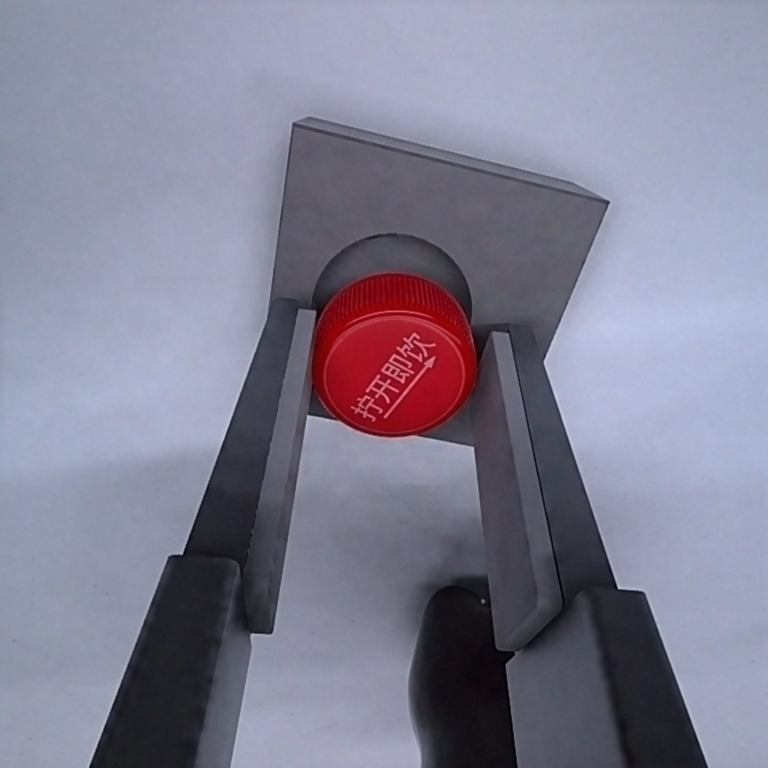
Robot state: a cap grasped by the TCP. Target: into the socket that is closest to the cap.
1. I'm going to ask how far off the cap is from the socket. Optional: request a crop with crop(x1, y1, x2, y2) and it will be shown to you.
crop(240, 110, 540, 410)
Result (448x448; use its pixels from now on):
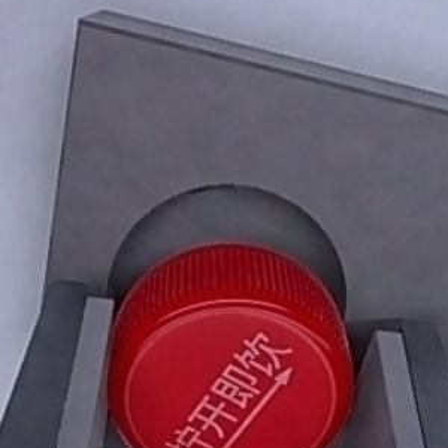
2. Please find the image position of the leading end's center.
(227, 347)
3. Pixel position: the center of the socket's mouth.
(226, 305)
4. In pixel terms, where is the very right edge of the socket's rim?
(346, 302)
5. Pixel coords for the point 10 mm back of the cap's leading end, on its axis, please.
(229, 391)
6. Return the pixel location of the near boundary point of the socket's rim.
(223, 184)
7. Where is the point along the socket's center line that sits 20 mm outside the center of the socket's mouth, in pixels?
(227, 372)
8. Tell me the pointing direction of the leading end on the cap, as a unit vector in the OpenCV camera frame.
[-0.01, -0.58, 0.81]
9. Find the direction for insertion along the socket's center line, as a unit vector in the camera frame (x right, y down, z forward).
[0.00, -0.48, 0.88]
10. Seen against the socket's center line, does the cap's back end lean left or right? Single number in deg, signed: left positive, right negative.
-1
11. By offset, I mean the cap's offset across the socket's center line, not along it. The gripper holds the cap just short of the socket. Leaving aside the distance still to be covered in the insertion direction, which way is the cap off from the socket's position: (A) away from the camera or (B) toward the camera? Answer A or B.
A
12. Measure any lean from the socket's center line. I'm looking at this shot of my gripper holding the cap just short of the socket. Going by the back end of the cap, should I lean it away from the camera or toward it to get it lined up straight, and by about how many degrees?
Toward the camera, 7°
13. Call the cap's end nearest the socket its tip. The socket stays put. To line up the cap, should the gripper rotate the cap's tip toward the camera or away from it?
Rotate the tip 7° away from the camera.
